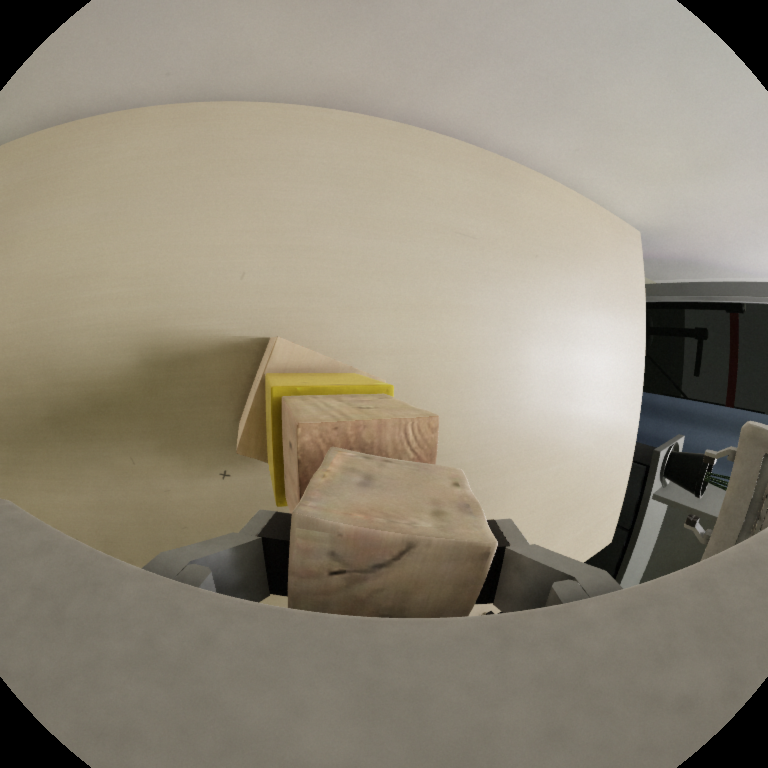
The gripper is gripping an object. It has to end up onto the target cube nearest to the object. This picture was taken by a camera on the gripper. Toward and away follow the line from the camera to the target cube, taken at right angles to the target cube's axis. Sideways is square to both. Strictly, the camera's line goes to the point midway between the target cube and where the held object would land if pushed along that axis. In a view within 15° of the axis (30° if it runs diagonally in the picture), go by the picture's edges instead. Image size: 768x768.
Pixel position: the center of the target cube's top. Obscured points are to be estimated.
(372, 489)
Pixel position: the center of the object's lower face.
(385, 515)
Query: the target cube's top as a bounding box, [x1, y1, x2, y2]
[295, 414, 440, 559]
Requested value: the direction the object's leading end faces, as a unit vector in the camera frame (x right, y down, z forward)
[0.03, -0.13, 0.99]
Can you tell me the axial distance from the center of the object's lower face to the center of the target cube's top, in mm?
12 mm
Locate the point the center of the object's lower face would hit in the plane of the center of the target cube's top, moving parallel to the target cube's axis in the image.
(372, 499)
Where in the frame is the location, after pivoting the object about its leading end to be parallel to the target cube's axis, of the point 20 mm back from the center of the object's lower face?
(415, 549)
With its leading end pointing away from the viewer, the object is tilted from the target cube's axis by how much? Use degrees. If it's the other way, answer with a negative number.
+15
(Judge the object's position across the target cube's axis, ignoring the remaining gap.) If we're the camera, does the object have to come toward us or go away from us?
toward us
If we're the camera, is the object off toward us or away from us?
away from us
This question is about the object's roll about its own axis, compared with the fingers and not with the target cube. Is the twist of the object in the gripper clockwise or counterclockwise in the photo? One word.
clockwise
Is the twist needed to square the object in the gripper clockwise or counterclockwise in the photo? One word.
counterclockwise
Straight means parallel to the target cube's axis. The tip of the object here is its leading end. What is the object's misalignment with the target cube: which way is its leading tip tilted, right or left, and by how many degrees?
Right, 20 degrees
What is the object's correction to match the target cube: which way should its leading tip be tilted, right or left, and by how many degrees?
Left, 20 degrees
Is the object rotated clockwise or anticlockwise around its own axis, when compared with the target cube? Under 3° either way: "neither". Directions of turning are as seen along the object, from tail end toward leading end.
Clockwise
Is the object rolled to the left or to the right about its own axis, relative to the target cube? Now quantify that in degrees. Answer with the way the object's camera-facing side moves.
Right, 8°
